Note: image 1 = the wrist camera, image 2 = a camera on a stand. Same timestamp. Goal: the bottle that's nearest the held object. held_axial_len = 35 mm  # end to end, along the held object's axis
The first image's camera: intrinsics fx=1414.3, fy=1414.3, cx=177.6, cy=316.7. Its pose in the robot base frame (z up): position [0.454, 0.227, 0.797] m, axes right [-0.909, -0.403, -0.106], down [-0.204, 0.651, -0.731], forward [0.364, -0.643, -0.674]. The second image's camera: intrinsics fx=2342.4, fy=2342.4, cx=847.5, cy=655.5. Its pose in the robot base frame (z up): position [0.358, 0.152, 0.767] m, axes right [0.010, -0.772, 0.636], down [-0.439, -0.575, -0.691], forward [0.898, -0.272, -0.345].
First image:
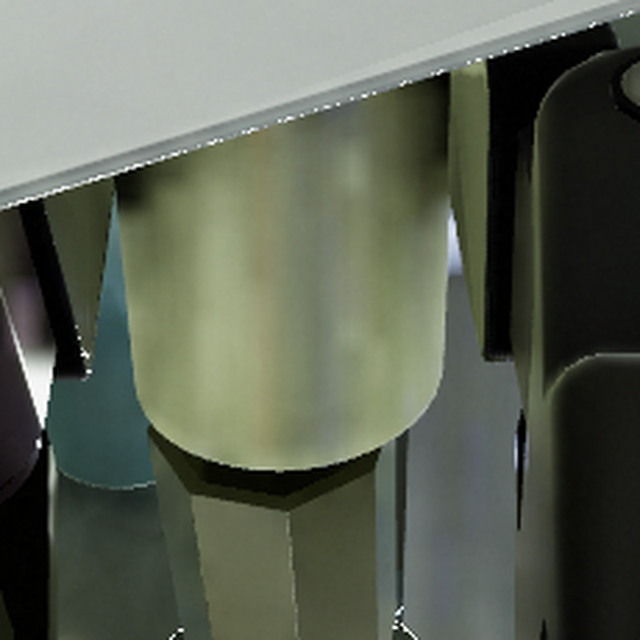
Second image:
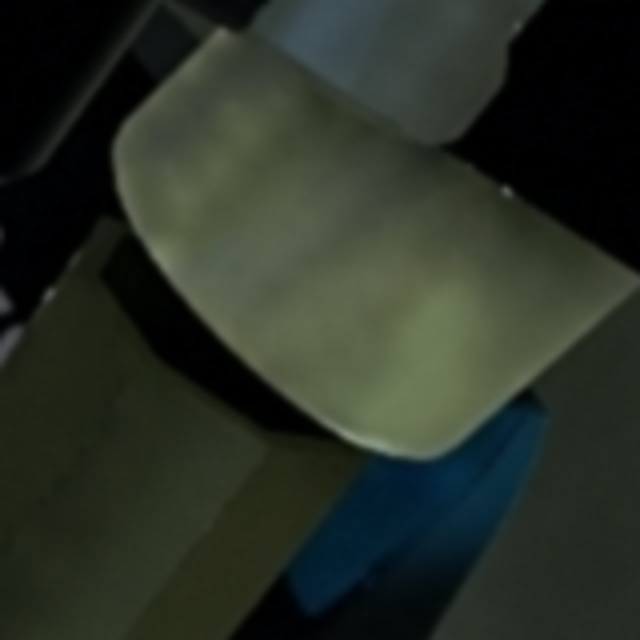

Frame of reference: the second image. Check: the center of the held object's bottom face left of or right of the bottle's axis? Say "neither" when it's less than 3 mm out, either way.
neither

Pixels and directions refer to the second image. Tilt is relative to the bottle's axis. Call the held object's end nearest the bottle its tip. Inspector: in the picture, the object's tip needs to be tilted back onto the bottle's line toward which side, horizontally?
Right

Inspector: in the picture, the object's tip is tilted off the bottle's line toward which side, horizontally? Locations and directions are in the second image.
Left

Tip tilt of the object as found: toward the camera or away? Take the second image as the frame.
As found, the tip is tilted 3° toward the camera.

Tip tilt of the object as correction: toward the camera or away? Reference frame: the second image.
As correction, the tip should be tilted 3° away from the camera.

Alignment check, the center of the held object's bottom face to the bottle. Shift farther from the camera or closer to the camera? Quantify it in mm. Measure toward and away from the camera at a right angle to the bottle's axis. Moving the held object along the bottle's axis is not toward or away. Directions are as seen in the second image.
1.5 mm farther
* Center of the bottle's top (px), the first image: [270, 415]
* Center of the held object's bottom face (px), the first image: [288, 378]
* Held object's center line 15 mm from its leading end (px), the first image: [278, 219]
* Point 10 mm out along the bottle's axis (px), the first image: [262, 328]
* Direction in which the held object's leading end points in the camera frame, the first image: [0.09, 0.82, 0.56]
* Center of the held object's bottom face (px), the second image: [280, 300]
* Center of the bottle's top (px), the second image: [235, 337]
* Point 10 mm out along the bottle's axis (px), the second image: [332, 206]
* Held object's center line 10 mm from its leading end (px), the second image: [401, 182]
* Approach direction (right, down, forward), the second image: [-0.64, 0.69, 0.34]
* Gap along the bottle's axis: 4.1 mm
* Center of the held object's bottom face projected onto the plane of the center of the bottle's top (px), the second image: [241, 354]
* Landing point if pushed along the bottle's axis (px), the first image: [291, 413]

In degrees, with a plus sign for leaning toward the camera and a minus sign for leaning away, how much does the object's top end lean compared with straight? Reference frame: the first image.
-9°

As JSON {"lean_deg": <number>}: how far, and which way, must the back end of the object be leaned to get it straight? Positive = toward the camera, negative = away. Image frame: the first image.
{"lean_deg": 9}
